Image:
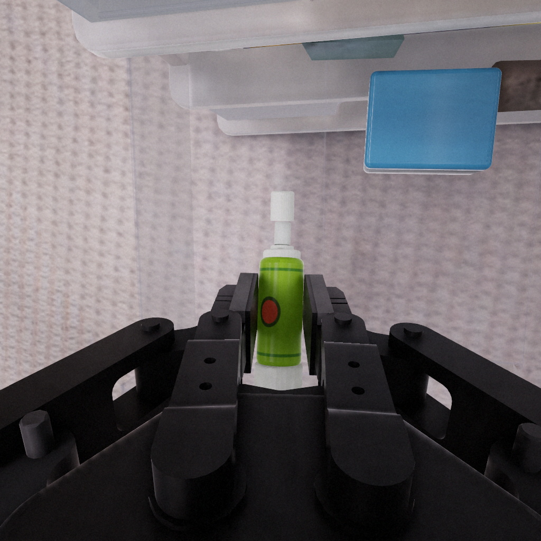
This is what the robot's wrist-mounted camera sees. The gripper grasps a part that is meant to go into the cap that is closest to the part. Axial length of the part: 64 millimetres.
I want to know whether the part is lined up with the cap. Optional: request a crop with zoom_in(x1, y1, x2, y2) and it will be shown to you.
zoom_in(240, 210, 340, 310)
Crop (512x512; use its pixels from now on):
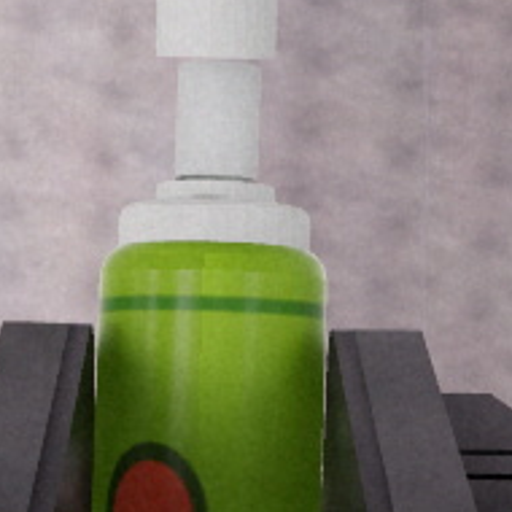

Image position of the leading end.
[219, 67]

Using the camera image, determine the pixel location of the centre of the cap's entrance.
[215, 56]

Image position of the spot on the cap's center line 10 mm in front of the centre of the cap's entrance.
[213, 185]

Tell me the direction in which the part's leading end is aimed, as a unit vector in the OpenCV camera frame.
[0.03, -1.00, 0.06]

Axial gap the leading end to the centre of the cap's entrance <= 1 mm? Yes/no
Yes

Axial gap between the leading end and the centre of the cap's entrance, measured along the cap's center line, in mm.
0.9 mm

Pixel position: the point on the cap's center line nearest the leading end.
[215, 68]

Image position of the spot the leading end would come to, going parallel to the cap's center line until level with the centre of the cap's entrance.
[220, 55]

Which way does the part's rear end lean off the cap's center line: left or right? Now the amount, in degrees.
Left, 1°

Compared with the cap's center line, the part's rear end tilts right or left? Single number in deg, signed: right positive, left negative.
-1

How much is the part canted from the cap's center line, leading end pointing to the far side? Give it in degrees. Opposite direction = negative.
11

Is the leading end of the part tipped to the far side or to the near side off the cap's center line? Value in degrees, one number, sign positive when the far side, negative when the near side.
11
